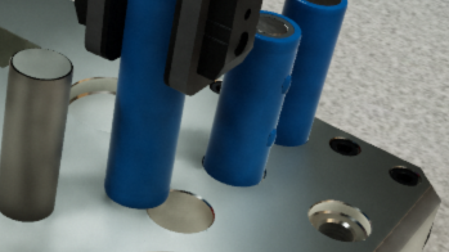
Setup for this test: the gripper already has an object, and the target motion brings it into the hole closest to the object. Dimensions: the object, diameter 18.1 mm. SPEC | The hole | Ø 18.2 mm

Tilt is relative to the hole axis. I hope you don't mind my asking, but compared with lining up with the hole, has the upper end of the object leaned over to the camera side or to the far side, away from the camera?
Far side
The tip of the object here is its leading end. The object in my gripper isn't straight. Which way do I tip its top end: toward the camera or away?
Toward the camera.
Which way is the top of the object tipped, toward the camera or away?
away
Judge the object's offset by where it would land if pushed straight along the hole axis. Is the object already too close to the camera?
No
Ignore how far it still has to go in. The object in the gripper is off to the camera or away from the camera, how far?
Away from the camera, 2.0 mm.
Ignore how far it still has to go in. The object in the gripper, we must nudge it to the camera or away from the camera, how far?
To the camera, 2.0 mm.
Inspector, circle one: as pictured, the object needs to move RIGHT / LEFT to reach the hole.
Right
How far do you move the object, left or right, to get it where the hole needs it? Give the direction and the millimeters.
13.0 mm right
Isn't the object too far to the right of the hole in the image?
No
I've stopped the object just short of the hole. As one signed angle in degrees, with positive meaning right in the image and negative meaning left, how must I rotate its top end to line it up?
2°
